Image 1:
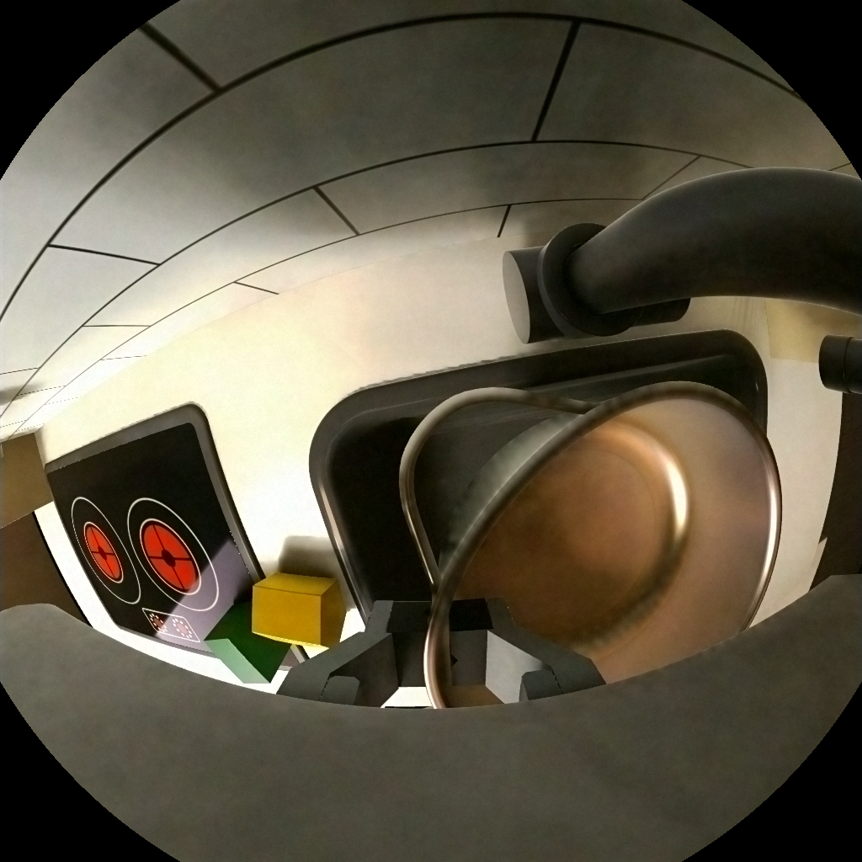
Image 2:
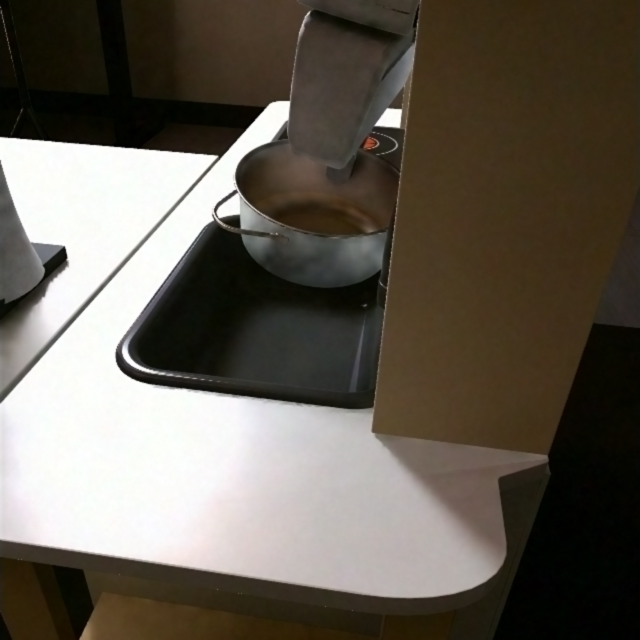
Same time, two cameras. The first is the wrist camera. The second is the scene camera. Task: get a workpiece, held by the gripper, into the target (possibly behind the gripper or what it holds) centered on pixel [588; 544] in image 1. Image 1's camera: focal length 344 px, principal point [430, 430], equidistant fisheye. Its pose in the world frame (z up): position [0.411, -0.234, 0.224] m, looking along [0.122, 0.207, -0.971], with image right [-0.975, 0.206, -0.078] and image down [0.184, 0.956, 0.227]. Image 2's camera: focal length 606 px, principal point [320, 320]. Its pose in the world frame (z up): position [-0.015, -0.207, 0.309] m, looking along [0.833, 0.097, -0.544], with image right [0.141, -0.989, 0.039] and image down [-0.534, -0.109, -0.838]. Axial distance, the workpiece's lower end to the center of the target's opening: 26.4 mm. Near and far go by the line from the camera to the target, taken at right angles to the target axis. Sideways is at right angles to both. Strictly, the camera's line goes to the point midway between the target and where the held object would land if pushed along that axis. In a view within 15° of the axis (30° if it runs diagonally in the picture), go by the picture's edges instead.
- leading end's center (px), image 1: [575, 549]
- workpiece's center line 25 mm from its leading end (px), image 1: [608, 578]
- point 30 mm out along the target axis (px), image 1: [610, 581]
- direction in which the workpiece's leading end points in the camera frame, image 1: [-0.06, -0.07, 1.00]
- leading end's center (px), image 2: [315, 245]
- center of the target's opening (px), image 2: [287, 284]
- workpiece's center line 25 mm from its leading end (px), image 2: [319, 217]
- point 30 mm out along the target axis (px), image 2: [287, 247]
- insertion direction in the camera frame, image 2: [-0.04, 0.84, 0.54]
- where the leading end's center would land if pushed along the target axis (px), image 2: [313, 277]
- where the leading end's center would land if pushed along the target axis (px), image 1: [558, 518]
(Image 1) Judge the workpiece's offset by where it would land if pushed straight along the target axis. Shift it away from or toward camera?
Away
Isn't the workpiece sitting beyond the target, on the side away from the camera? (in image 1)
No
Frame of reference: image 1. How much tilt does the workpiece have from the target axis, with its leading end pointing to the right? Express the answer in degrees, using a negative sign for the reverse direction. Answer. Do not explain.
-12
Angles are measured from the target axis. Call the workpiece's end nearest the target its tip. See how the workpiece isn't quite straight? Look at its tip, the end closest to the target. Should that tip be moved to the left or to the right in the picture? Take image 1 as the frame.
Right
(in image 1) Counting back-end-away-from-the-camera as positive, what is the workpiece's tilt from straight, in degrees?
-3 degrees
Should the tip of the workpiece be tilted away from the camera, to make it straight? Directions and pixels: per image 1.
No
